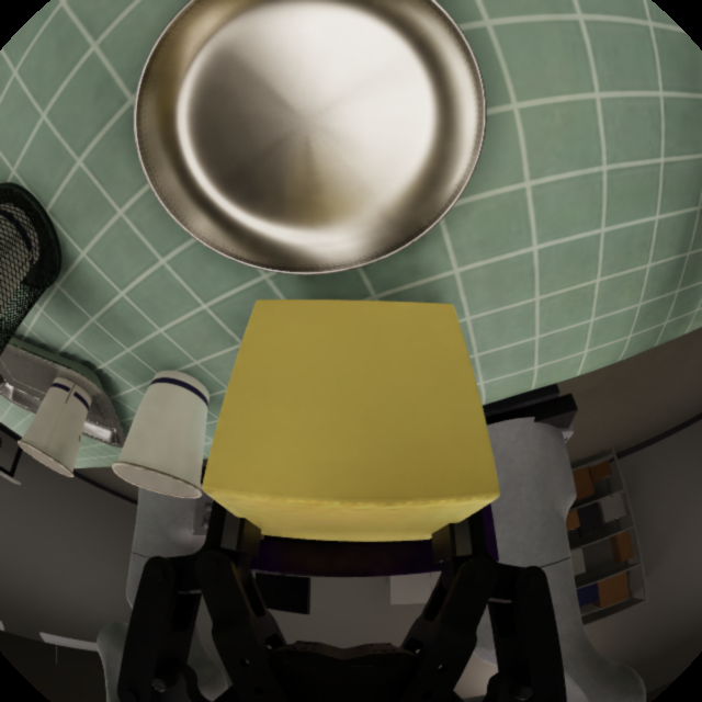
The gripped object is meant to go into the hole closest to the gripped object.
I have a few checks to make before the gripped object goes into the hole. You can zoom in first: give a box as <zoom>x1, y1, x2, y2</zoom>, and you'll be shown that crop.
<zoom>180, 350, 530, 700</zoom>
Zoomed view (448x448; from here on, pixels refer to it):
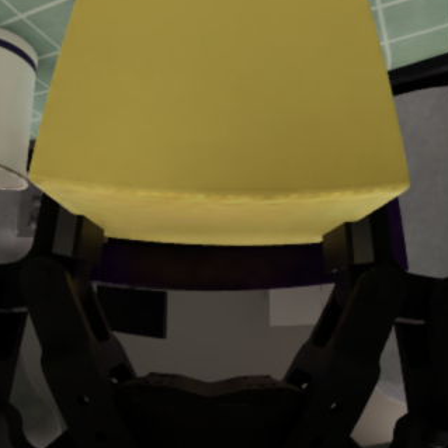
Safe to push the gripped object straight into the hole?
No. Tilt the gripped object's tail end 4° right, pivoting on its leading end. Move the gripped object 3 mm left. Then push it straight in.
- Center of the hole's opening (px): (204, 158)
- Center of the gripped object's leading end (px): (215, 151)
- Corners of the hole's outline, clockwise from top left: (118, 75), (290, 82), (306, 245), (99, 241)
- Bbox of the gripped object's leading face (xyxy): [103, 67, 321, 242]
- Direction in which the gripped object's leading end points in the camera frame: [-0.03, 0.66, 0.75]
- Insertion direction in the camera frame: [-0.10, 0.65, 0.76]
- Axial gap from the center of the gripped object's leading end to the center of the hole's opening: 10 mm
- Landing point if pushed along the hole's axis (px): (212, 160)
